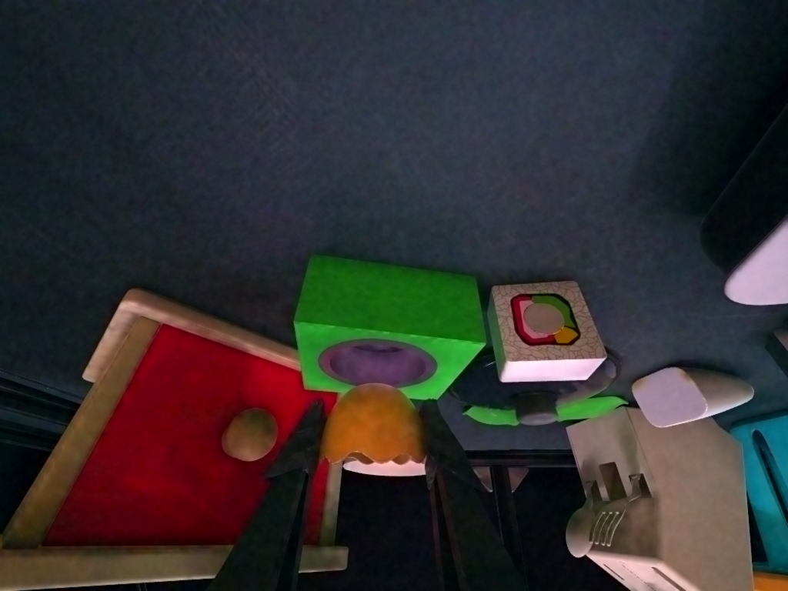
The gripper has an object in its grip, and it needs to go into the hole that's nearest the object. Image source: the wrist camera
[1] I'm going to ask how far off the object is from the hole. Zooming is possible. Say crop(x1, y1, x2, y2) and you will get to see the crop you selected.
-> crop(270, 290, 450, 470)
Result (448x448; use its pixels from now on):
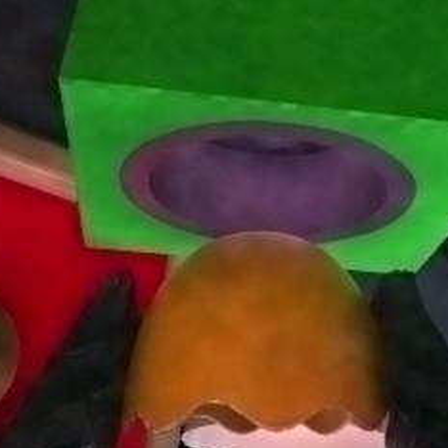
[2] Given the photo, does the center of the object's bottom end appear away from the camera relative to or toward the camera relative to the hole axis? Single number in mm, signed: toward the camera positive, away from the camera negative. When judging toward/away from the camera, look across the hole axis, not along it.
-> -3
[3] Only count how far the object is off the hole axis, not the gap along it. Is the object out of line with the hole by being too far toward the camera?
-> No
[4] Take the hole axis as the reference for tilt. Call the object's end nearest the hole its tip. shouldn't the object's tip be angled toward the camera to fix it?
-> no
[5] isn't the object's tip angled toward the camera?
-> yes
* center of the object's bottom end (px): (262,234)
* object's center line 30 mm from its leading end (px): (255,426)
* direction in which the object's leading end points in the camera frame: [0.01, -0.87, 0.49]
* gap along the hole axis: 7 mm
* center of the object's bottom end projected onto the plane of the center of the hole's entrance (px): (265,198)
